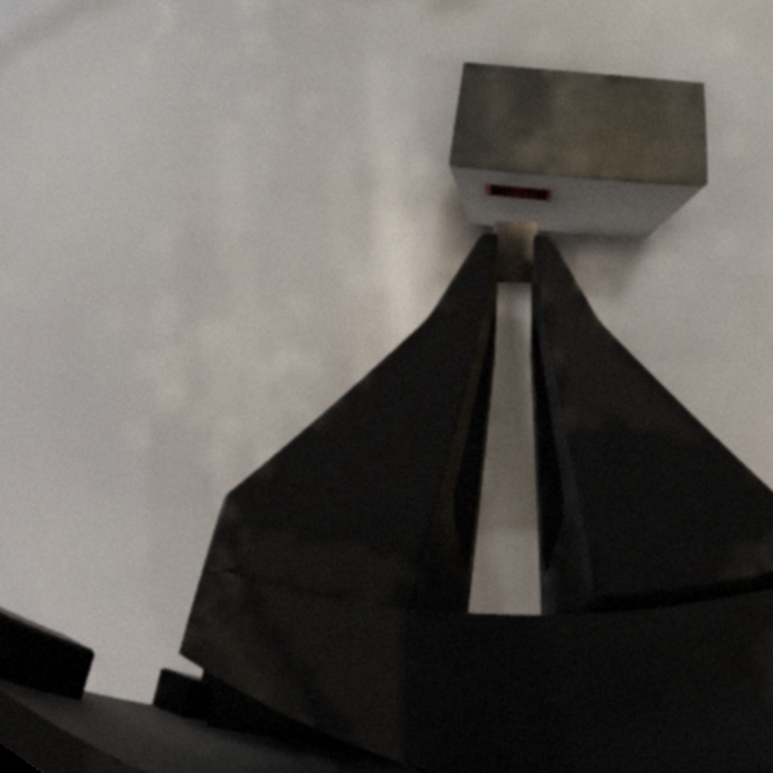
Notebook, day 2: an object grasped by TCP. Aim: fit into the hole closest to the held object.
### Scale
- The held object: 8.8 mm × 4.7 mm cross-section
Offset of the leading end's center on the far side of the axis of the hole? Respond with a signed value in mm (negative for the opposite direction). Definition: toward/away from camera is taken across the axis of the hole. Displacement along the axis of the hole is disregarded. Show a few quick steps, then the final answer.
Leading end at [516, 221], hole at [518, 192]
Gap along the axis ≈ 5.3 mm
Pushed straight in, it lands at [518, 196]
Its miss has a component of 3.3 px away from the camera
Scale that way ≈ 1.26 px/mm
Offset = 3.3 / 1.26 = 2.6 mm
So: 2.6
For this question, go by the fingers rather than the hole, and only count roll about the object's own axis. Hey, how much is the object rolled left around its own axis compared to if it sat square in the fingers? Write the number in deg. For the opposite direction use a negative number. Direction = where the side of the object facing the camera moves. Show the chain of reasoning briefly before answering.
Across its leading end, its midline runs from [494, 220] to [537, 221]
Square in the fingers, that would run from [494, 220] to [537, 221]
So it's rolled about 0°
So: 0
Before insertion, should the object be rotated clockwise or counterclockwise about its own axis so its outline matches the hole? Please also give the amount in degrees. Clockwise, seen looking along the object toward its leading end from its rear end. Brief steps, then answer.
Across its leading end, its midline runs from [494, 220] to [537, 221]
Matched to the hole, that would run from [494, 220] to [537, 221]
So it's rolled about 0°
So: 0°
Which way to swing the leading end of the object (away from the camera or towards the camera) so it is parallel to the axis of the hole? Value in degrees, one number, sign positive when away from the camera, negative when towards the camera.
16
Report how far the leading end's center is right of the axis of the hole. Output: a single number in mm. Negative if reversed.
0.1
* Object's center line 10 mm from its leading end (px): [515, 269]
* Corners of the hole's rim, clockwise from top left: [488, 184], [548, 190], [546, 200], [489, 194]
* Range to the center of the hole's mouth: 11.6 cm
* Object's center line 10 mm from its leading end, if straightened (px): [511, 269]
